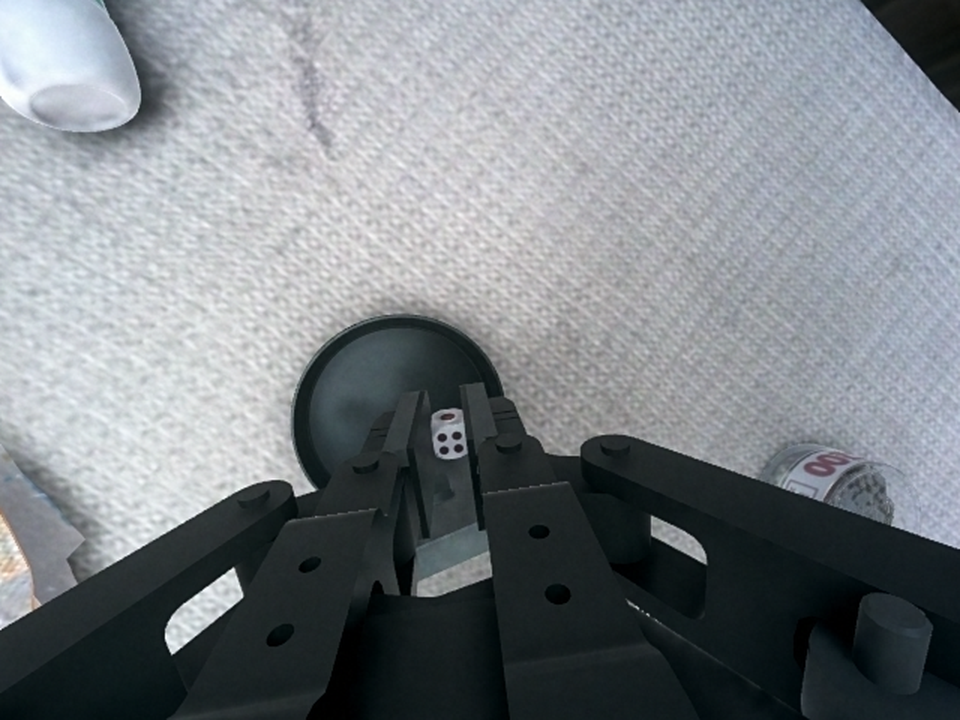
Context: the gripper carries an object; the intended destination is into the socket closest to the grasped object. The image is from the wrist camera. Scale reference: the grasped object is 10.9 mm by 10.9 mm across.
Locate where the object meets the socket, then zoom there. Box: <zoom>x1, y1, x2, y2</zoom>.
<zoom>350, 340, 560, 550</zoom>
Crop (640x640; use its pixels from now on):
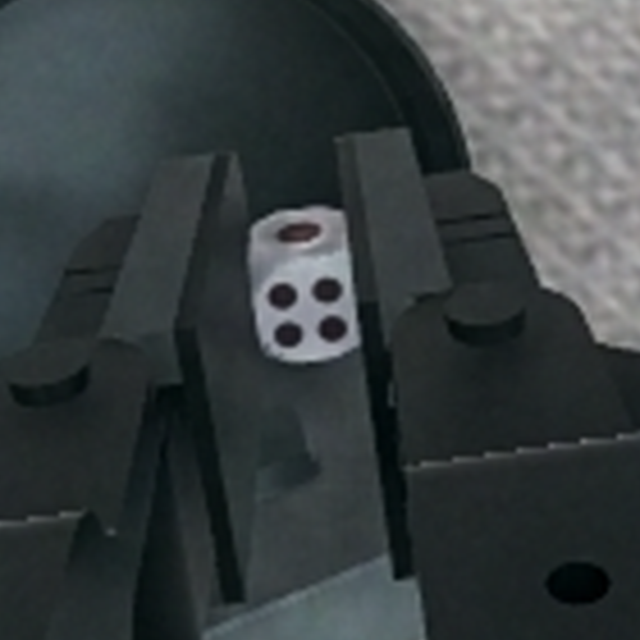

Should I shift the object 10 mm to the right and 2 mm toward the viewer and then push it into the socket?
Not yet. That move goes the wrong way. Swing the object's tail end 8 degrees to the left, pivoting on its leading end. Turn it 13 degrees anticlockwise, as seen from its tail end. Shift the object 10 mm to the left and 2 mm toward the viewer. Then guide it straight in.

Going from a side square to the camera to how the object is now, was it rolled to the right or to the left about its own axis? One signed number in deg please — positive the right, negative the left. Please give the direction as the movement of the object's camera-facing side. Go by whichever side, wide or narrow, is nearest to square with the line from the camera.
-3

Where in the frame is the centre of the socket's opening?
(246, 460)

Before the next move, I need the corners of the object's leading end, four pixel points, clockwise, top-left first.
(259, 310), (366, 295), (373, 355), (257, 371)

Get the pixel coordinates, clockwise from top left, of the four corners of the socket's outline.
(174, 446), (293, 400), (324, 475), (194, 527)

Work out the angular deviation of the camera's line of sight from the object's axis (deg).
58

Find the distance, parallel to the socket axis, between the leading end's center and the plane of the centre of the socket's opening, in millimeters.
10 mm

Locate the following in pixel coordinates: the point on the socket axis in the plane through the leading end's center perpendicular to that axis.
(219, 380)

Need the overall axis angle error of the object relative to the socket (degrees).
8
